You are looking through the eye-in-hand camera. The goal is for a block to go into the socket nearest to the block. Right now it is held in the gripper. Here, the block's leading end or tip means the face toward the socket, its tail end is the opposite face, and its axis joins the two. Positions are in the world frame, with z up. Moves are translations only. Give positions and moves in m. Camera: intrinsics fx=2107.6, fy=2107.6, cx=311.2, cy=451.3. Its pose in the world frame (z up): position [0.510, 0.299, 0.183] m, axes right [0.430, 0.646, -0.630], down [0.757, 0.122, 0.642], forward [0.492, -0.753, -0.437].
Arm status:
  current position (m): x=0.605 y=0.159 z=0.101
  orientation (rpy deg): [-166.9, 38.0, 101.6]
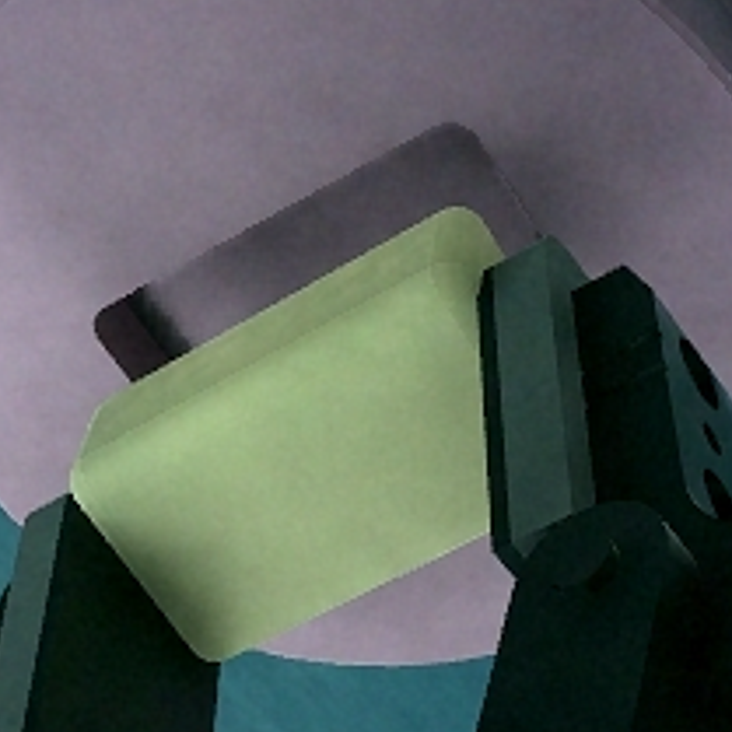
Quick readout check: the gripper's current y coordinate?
0.159
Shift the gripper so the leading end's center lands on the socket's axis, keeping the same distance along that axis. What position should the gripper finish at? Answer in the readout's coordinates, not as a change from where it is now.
x=0.605 y=0.157 z=0.103
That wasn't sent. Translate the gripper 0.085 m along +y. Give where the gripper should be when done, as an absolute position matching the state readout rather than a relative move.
x=0.605 y=0.244 z=0.101
